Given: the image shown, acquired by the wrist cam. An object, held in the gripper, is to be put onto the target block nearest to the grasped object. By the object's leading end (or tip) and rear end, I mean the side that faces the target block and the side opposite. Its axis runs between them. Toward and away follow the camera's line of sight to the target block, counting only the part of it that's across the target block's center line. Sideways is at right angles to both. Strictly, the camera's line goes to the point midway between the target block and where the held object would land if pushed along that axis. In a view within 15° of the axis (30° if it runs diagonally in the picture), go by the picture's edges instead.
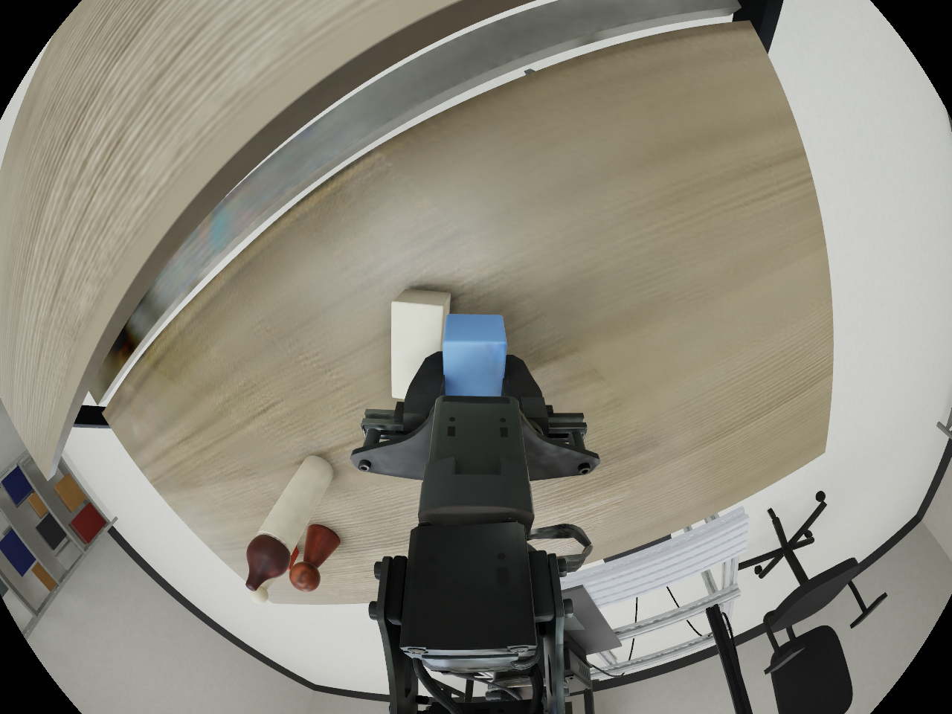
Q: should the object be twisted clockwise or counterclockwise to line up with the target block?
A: clockwise
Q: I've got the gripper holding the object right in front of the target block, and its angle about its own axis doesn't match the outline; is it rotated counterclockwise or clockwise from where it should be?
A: It's rotated 3.8° counterclockwise from where it should be.
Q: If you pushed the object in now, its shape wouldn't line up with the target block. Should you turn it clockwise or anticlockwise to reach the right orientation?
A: Turn it clockwise.
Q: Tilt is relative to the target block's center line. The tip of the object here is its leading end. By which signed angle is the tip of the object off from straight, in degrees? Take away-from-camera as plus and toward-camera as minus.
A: -7.2°
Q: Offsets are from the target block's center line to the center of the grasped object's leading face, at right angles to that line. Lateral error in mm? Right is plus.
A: 32.0 mm
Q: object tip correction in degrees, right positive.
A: 7.7
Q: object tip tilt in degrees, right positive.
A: -7.7
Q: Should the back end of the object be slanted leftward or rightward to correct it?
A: It should be slanted leftward.
